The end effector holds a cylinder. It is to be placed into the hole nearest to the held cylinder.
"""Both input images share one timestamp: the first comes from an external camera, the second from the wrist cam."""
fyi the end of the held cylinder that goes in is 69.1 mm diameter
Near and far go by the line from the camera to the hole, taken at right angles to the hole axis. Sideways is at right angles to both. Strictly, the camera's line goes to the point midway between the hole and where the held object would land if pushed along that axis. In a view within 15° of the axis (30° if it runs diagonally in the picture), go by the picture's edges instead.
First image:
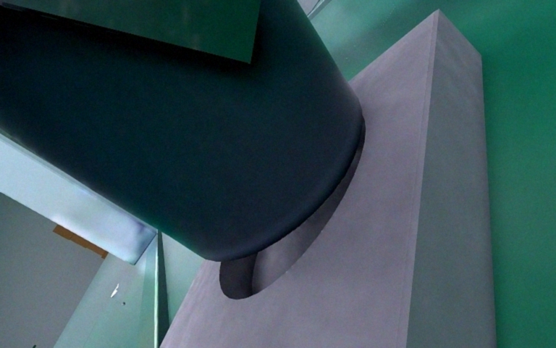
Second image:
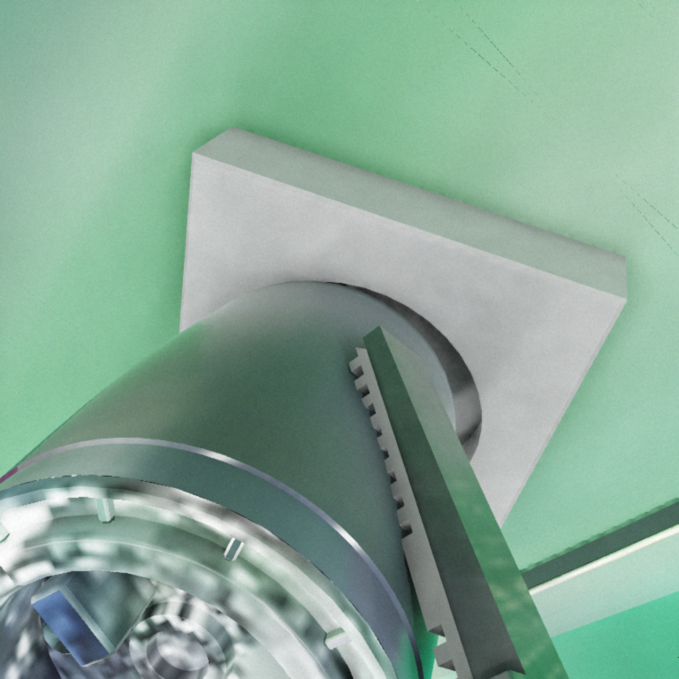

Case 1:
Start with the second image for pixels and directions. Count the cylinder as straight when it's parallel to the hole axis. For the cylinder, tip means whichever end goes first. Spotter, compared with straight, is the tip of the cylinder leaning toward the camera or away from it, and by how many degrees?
Away from the camera, 17°

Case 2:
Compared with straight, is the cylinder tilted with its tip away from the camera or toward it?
It's tilted with its tip away from the camera.

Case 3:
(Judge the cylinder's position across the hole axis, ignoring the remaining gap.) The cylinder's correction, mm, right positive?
5.2 mm

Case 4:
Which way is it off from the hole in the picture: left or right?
Left

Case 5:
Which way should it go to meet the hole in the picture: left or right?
Right
